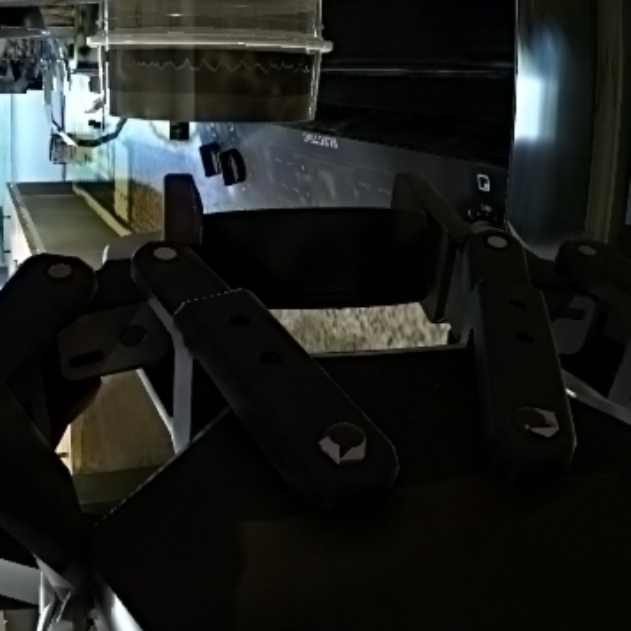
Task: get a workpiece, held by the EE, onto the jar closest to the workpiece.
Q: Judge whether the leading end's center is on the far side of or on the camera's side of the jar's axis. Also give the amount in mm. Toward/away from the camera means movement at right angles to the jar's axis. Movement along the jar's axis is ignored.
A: Unclear from this view: somewhere between 5.0 mm to the camera's side and 12.0 mm to the far side. A closer look or another angle would help.
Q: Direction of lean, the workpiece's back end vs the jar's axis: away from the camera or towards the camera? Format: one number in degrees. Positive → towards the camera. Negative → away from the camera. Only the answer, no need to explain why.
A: 16
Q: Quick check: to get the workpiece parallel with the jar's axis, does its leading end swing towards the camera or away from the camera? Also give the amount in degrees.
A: 16 degrees towards
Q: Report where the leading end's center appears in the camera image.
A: (307, 217)
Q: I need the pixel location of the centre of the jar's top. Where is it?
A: (208, 115)
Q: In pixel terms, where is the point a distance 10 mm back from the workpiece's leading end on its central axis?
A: (307, 260)
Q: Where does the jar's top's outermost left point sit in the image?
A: (103, 112)
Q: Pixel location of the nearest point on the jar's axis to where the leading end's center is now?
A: (205, 211)
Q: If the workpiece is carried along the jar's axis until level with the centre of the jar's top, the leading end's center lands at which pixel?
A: (311, 118)
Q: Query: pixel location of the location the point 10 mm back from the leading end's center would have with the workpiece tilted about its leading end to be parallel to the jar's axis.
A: (304, 259)
